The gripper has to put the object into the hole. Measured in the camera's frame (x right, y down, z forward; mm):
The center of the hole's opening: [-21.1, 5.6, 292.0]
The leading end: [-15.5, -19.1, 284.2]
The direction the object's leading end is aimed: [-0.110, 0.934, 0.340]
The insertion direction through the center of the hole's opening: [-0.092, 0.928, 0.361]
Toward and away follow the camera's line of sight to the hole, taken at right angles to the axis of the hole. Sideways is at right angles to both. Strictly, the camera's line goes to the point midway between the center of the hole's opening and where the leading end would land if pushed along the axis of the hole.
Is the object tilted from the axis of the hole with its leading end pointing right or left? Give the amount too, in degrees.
left, 1 degree
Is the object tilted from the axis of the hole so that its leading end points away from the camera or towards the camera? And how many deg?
towards, 1 degree
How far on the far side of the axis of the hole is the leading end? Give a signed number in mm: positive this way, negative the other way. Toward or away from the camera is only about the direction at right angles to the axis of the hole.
2
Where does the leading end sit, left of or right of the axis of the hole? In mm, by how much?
right, 3 mm
